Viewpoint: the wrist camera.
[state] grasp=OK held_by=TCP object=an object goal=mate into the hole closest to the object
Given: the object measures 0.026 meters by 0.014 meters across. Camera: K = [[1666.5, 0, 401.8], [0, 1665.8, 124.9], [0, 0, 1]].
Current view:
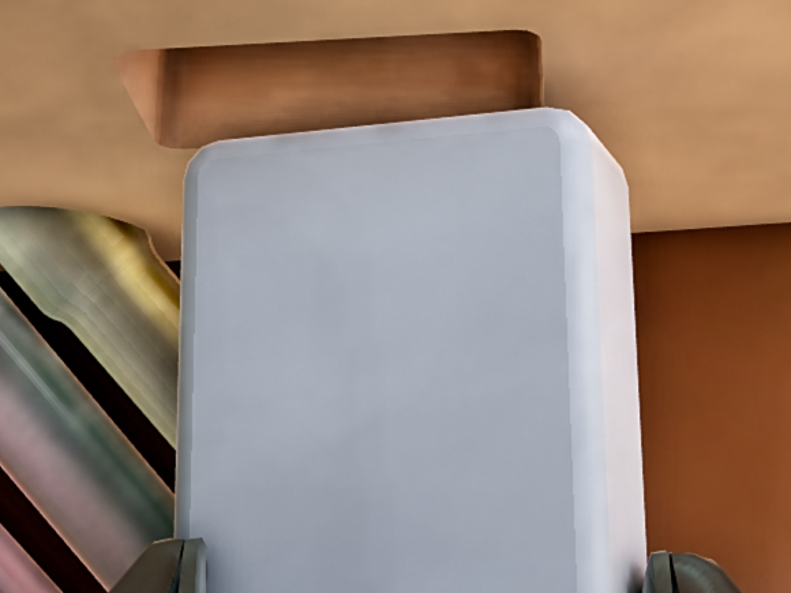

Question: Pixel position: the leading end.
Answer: [408, 146]
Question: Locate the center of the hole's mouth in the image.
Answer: [336, 93]
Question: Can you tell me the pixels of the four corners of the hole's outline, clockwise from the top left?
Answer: [105, 51], [541, 28], [545, 131], [159, 150]
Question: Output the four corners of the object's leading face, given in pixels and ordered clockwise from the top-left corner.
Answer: [179, 137], [580, 96], [626, 154], [266, 188]
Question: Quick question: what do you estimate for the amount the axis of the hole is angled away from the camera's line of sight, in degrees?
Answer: 63°
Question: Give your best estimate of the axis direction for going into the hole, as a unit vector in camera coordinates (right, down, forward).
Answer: [-0.01, -0.90, 0.43]
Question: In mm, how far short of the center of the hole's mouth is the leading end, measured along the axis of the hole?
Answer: 3.8 mm
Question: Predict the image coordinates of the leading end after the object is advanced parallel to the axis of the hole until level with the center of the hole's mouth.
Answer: [407, 93]
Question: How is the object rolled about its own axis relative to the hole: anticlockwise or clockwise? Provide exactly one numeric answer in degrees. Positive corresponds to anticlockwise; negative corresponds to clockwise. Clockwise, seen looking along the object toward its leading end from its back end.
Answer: 13
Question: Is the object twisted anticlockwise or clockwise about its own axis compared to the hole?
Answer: Anticlockwise
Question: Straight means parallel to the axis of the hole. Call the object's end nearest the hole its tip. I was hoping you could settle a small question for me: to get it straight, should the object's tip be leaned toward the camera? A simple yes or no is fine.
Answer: No
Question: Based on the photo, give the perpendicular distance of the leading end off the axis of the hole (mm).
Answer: 4.6 mm
